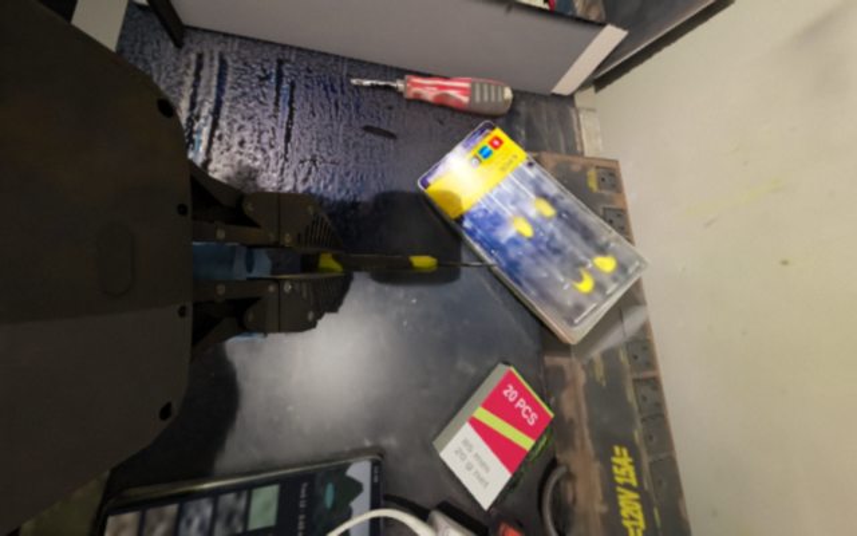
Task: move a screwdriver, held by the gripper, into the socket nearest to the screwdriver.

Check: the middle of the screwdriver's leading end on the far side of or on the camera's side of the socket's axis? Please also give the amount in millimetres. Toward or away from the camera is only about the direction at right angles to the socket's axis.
Hard to tell from this view: probably between 5.0 mm to the camera's side and 6.0 mm to the far side. I'd look again from closer, or from another side.
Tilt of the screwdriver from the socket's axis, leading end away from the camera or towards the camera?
Away
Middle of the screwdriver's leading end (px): x=303, y=263
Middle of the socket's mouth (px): x=249, y=260
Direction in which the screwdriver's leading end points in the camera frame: [-0.99, -0.01, -0.14]
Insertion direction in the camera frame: [-0.97, 0.00, -0.25]
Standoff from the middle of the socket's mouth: 32.2 mm
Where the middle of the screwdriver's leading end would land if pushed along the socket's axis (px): x=251, y=263
